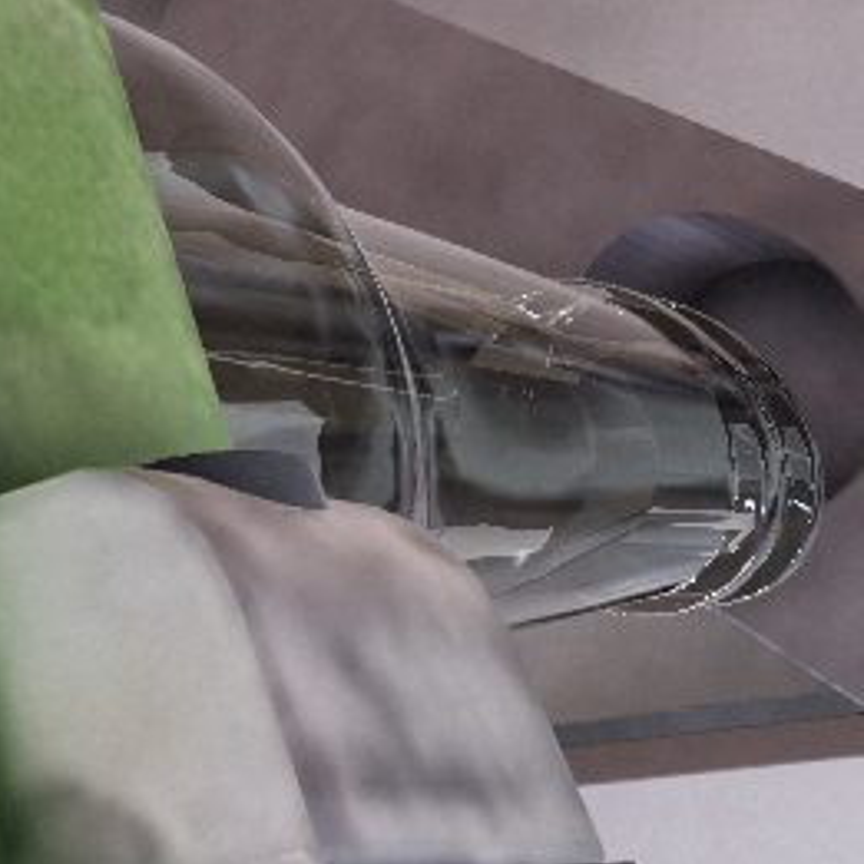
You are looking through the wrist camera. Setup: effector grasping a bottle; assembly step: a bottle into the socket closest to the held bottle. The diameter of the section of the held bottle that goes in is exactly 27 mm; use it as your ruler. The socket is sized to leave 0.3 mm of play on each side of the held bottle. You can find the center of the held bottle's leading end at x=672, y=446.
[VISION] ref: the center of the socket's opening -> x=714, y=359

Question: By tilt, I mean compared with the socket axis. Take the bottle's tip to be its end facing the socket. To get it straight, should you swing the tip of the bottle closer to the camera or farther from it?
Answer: closer
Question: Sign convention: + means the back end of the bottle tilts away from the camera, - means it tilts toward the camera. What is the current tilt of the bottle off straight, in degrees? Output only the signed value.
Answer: -3
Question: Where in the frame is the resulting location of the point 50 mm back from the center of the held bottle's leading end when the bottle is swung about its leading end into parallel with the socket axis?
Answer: x=360, y=321
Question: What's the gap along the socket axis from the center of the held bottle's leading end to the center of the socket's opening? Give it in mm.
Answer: 4 mm
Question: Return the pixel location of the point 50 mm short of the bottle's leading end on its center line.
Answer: x=364, y=420
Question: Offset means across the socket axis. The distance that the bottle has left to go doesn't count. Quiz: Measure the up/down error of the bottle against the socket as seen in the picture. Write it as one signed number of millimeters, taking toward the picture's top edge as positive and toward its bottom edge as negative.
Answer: -9 mm
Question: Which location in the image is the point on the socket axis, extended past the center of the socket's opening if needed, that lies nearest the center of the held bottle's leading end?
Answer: x=691, y=349
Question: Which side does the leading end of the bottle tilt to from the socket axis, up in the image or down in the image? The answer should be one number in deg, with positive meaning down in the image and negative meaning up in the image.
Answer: -8
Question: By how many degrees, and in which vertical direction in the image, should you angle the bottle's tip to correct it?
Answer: 8° down
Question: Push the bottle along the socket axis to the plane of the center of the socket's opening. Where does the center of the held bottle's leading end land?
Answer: x=695, y=455
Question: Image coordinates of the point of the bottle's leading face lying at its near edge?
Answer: x=828, y=515
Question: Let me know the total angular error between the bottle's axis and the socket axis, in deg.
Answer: 8°
